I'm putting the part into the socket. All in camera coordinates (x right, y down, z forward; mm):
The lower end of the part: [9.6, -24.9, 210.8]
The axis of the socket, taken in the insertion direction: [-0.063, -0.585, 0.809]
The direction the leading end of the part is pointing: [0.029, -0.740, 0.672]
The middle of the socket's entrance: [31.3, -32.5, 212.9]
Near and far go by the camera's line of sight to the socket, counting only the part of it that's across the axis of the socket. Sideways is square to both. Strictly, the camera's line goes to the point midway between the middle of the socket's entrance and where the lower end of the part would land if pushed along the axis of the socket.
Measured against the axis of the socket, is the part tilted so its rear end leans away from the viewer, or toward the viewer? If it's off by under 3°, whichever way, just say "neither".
away
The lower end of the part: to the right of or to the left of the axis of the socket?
left
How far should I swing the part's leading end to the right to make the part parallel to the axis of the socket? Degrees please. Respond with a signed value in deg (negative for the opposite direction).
-9
